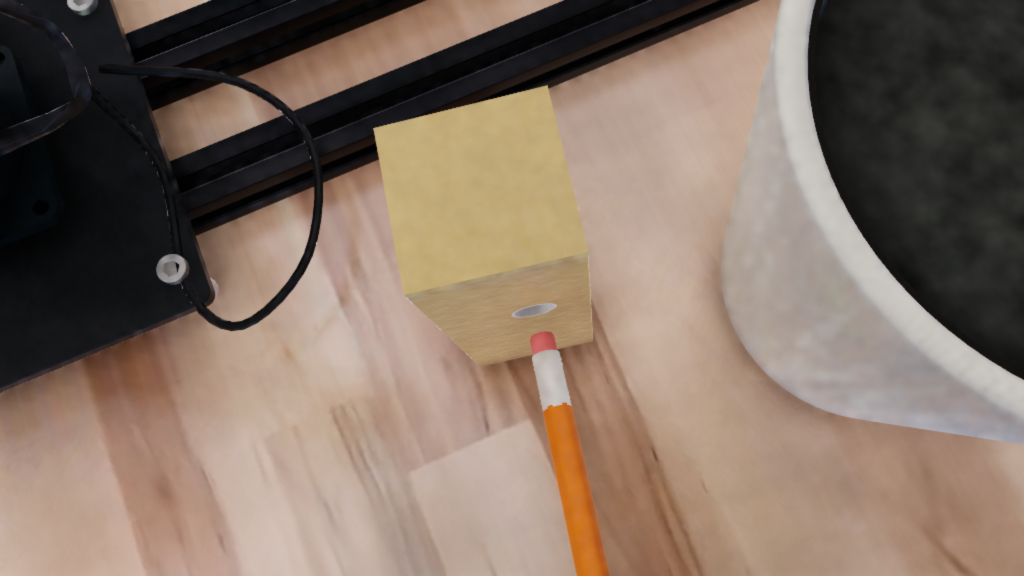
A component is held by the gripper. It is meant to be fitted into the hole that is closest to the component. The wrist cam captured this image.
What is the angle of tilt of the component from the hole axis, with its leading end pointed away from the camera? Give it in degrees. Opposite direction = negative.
+10

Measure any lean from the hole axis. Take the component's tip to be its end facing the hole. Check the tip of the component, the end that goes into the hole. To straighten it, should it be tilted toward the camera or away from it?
Toward the camera
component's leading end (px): [541, 334]
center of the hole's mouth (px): [534, 310]
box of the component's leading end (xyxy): [529, 329, 553, 339]
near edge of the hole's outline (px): [533, 306]
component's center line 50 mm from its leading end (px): [585, 540]
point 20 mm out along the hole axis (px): [551, 388]
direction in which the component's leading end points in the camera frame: [-0.18, -0.89, 0.41]
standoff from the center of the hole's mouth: 7 mm
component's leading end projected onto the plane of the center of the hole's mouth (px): [535, 309]
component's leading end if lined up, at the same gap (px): [539, 335]
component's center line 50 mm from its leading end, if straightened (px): [587, 540]
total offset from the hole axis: 1 mm
